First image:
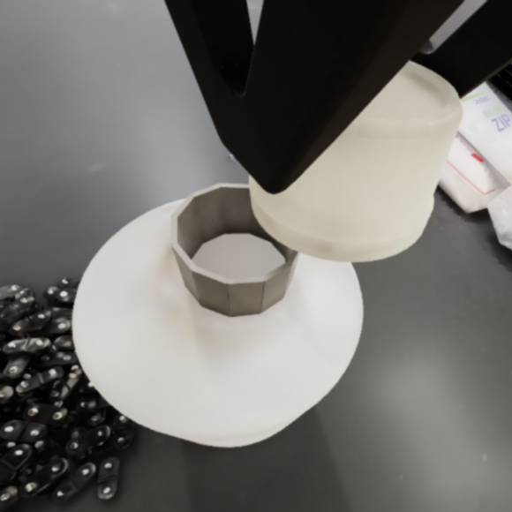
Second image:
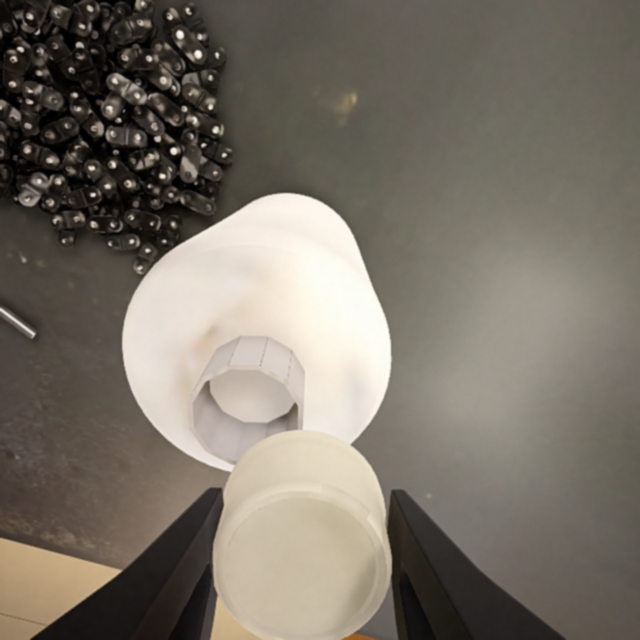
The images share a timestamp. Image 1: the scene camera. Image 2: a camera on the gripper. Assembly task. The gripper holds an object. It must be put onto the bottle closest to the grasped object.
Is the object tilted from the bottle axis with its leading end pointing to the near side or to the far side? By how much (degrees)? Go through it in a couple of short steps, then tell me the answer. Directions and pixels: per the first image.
If it were straight, the object would be seen about 46° from end-on
It's seen about 53° from end-on
Its back end leans 53 - 46 = 7° to the far side, so its leading end points to the near side
Answer: near side, 7°
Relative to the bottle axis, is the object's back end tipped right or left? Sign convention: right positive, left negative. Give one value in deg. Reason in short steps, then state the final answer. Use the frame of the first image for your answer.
Leading end at (341, 202)
10 mm back along its center line: (347, 163)
If it were straight, that would be at (354, 168)
The difference has a component of 7.3 px left
At about 4.79 px/mm, that's 7.3 / 4.79 = 1.5 mm
Its back end leans asin(1.5 / 10) = 9° that way, so its leading end points right
Answer: -9
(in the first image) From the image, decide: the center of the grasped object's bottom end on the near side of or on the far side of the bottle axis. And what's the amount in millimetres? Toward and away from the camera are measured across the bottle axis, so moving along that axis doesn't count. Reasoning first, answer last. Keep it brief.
The first image: leading end at (341, 202), bottle at (240, 228)
The second image: leading end at (303, 504), bottle at (245, 416)
Let g be the gap along the axis, d the offset away from the first image's camera, and s the offset to the right in the first image
s ≈ 22.5 mm
In the first image it looks 7.2 mm out along the axis: 0.61 g + 0.77 d - 0.17 s = 7.2
In the second image it looks 17.4 mm out along the axis: 0.53 g - 0.71 d + 0.46 s = 17.4
Solving: g = 15.8 mm, d = 1.8 mm
Answer: far side, 1.8 mm
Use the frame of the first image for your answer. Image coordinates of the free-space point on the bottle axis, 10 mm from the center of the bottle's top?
(240, 201)
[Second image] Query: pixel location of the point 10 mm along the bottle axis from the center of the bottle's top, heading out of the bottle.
(240, 437)
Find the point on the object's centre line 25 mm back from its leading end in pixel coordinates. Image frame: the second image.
(301, 569)
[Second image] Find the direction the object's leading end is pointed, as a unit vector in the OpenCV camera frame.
[-0.01, -0.13, 0.99]
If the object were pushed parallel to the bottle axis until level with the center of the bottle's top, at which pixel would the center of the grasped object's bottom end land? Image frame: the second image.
(305, 464)
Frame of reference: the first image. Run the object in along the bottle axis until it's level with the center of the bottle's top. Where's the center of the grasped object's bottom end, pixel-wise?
(325, 241)
